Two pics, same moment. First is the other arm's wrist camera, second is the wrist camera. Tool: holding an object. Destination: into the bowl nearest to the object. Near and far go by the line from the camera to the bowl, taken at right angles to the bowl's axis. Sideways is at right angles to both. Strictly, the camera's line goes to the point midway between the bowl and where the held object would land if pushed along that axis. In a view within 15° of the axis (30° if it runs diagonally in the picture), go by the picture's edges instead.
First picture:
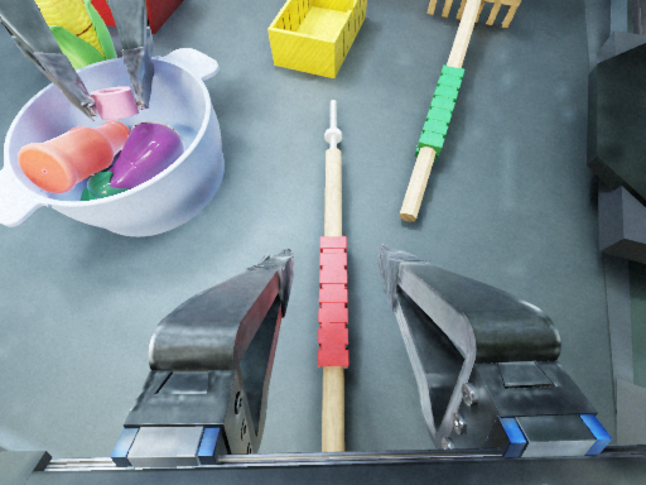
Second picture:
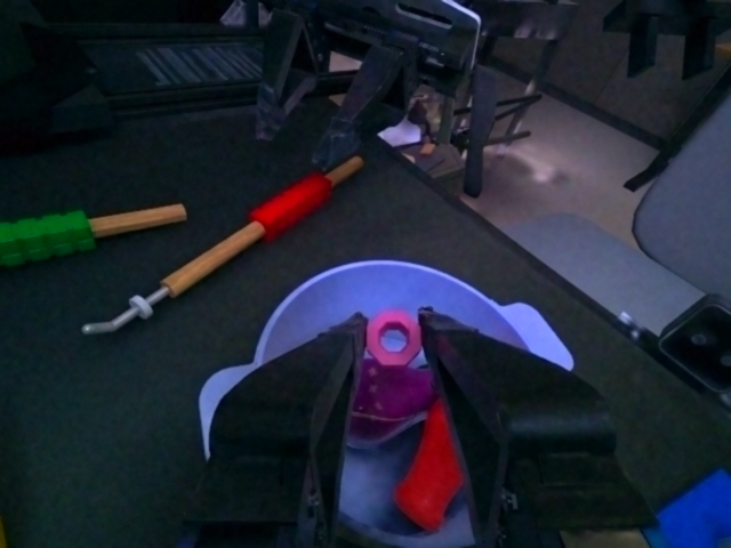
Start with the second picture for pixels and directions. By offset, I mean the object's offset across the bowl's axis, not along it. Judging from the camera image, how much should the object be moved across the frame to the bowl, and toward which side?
9.8 mm toward the right

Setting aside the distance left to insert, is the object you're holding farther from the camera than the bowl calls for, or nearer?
Farther

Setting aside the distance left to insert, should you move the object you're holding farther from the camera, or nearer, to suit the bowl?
Nearer

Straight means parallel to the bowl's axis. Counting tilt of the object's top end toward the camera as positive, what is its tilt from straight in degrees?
28°
